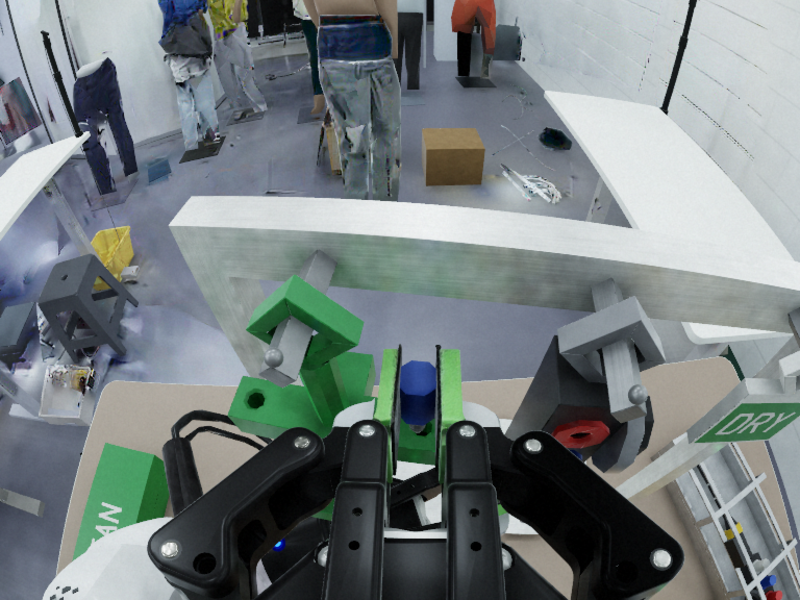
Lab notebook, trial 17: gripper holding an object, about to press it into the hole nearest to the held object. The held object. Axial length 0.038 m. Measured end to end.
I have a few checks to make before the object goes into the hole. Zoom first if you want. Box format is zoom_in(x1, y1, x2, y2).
zoom_in(360, 370, 470, 480)
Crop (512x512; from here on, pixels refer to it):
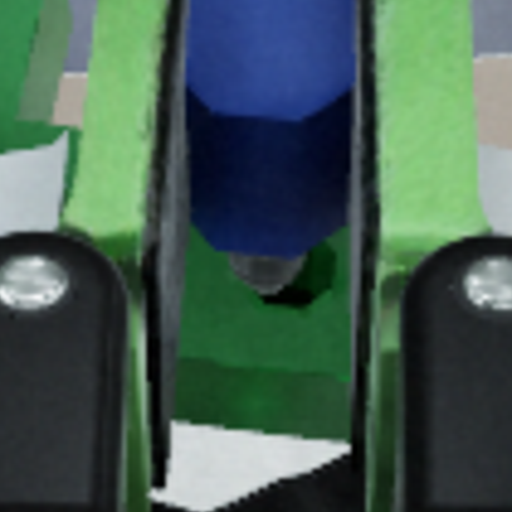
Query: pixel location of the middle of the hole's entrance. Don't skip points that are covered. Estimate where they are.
(290, 259)
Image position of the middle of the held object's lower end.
(266, 277)
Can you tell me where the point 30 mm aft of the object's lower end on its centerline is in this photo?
(268, 93)
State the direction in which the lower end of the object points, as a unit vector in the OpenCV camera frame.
[0.03, 0.74, 0.67]
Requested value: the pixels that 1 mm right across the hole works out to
10.1
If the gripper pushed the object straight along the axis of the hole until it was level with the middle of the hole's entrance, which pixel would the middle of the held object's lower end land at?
(265, 320)
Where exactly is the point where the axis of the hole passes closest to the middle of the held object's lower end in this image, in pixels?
(292, 213)
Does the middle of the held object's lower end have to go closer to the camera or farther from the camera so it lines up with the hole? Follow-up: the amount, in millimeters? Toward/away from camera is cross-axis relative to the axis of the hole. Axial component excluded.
farther, 7 mm
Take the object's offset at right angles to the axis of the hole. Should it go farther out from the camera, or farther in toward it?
Farther out from the camera, 7 mm.
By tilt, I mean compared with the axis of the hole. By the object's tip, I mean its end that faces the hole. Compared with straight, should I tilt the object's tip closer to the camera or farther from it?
Farther from the camera.
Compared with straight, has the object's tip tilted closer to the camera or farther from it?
Closer to the camera.
